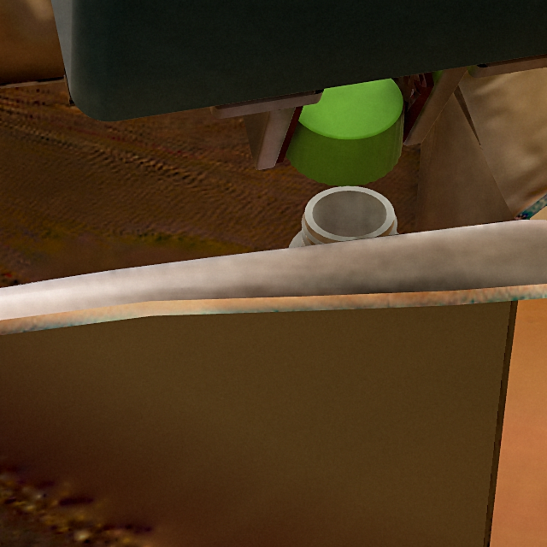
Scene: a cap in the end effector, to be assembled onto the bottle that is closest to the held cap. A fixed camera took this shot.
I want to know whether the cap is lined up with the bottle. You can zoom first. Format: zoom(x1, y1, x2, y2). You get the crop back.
zoom(230, 50, 480, 300)
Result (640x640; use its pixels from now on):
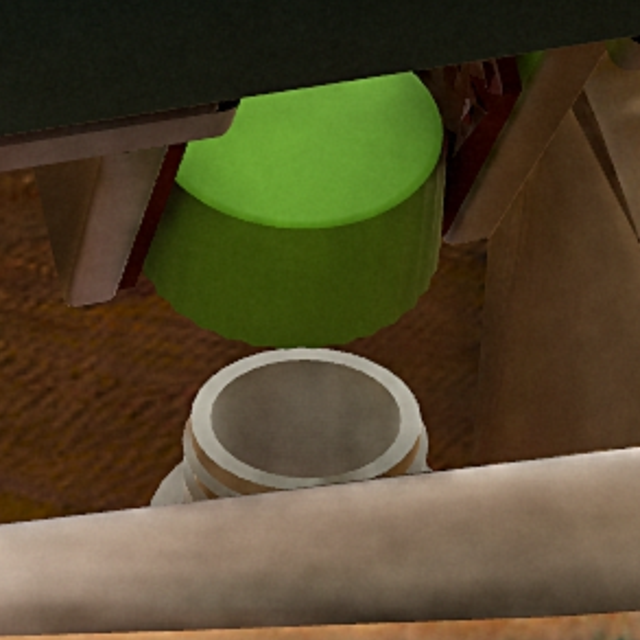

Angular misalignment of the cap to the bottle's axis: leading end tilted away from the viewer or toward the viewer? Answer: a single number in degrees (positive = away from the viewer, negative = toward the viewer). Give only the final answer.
8

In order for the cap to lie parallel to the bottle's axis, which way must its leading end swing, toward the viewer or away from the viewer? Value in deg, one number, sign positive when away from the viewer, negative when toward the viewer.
-8

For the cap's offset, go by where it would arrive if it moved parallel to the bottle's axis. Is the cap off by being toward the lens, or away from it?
Toward the lens, 4.1 mm.

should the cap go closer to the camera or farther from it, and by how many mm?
farther from the camera, 4.1 mm

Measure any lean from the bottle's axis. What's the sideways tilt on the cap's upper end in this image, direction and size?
Right, 2°

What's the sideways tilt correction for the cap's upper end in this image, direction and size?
Left, 2°

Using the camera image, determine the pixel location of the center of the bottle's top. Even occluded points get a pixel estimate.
[305, 417]

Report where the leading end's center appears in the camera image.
[287, 241]

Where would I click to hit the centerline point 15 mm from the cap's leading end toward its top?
[295, 134]

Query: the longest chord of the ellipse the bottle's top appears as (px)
230 px

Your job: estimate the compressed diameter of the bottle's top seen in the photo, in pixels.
142 px

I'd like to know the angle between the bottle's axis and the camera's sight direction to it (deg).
52°

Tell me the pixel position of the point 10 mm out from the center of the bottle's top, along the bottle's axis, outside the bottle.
[307, 343]

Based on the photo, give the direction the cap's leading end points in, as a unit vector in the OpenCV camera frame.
[-0.03, 0.67, 0.74]

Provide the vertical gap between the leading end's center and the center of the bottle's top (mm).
26.4 mm

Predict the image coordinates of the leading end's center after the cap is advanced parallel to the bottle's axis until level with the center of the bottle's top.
[284, 441]

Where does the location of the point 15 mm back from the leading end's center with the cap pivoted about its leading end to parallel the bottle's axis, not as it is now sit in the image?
[289, 121]

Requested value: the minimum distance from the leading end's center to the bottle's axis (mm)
4.7 mm

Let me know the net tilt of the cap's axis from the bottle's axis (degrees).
8°
